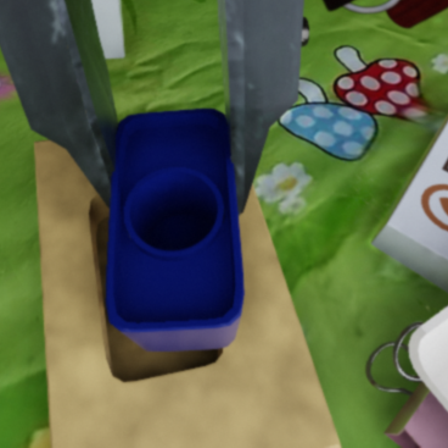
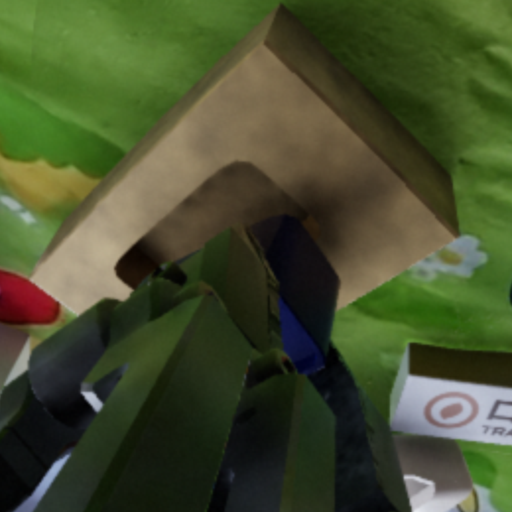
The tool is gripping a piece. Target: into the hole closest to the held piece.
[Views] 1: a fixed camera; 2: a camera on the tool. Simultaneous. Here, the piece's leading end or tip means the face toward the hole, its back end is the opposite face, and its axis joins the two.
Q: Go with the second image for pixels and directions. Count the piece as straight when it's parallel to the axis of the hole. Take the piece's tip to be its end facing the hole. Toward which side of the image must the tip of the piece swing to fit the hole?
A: Left
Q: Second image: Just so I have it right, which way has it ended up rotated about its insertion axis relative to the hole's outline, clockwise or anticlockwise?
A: Clockwise
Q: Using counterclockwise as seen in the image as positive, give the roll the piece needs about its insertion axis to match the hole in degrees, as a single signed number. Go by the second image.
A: 10
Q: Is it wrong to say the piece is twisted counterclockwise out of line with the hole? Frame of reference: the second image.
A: Yes
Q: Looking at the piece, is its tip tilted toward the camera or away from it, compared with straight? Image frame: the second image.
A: away
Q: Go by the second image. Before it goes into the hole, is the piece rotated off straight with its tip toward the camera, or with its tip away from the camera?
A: It's rotated with its tip away from the camera.
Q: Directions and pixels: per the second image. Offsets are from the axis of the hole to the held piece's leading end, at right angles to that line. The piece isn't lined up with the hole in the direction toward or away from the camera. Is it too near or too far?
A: Too far
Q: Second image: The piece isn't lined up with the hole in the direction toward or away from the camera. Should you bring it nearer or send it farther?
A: Nearer
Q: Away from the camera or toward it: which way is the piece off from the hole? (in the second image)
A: away
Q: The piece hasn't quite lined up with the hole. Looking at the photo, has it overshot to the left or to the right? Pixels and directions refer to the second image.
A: It has overshot to the right.
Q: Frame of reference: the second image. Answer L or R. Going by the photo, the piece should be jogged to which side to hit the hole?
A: L
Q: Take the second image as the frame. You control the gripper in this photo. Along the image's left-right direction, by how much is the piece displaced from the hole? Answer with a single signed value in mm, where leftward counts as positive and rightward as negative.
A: -7.9 mm
